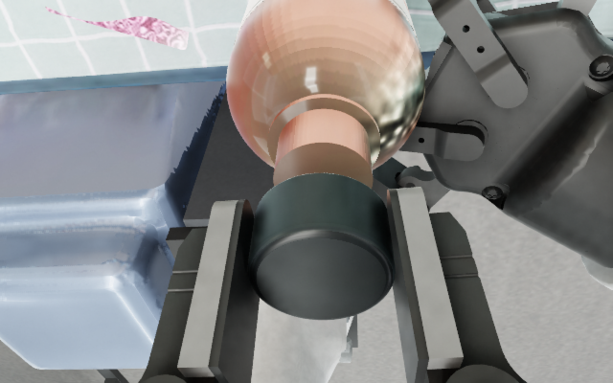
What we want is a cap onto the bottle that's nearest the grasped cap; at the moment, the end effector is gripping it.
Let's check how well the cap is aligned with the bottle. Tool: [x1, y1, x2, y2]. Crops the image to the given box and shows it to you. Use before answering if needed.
[190, 110, 460, 380]
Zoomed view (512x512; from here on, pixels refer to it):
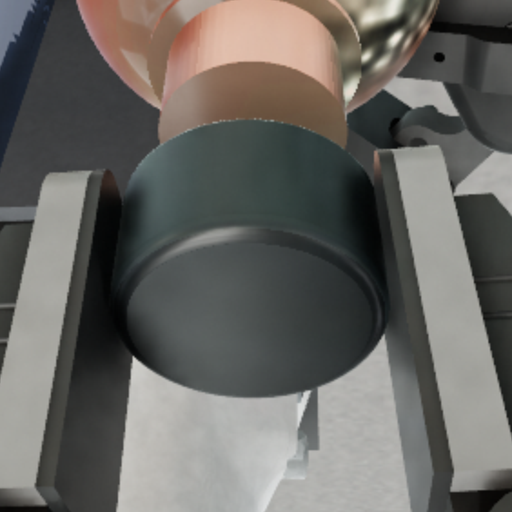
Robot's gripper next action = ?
Swing the cap's back end 2.4 degrees further from the camera, pivoting on its leading end. Then push it straight on.
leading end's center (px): (249, 216)
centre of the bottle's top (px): (252, 136)
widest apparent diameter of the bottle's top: 189 px
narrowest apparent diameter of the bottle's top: 140 px
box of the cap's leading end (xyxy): [123, 117, 377, 297]
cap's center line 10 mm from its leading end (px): (249, 279)
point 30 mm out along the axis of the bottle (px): (248, 326)
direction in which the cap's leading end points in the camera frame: [0.03, -0.66, 0.75]
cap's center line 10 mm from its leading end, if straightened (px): (248, 282)
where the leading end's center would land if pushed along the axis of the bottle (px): (251, 139)
